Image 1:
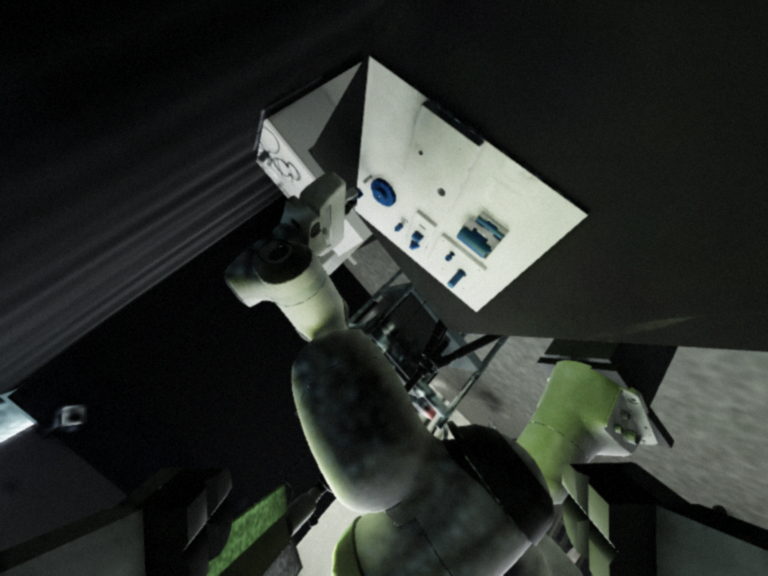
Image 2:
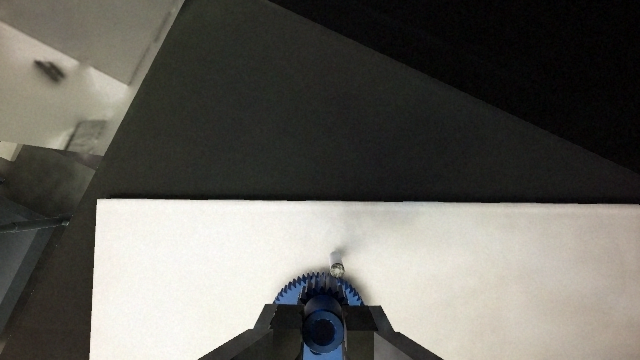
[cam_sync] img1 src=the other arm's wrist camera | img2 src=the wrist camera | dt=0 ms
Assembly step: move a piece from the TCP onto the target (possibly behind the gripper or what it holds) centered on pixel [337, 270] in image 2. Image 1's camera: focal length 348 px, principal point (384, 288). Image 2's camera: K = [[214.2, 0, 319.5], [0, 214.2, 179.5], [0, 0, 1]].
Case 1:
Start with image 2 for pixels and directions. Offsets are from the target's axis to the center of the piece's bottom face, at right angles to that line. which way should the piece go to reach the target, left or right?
right
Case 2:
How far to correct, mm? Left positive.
-8.6 mm
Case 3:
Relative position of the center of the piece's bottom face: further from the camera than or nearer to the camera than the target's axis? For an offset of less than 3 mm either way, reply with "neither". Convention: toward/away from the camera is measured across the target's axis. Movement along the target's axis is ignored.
Further
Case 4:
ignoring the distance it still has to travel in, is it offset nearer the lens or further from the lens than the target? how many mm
further from the lens, 4.5 mm
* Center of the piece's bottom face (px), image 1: (359, 191)
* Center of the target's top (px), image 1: (364, 182)
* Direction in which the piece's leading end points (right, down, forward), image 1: [0.65, -0.66, 0.37]
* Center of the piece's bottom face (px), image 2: (322, 300)
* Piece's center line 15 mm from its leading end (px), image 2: (323, 321)
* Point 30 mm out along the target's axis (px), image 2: (343, 300)
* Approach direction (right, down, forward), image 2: [0.00, 0.04, 1.00]
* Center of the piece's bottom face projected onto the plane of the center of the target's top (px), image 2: (322, 280)
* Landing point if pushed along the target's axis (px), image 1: (365, 186)
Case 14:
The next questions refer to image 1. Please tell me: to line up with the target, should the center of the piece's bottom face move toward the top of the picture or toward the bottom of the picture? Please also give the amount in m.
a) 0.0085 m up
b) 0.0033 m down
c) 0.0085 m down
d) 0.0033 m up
a
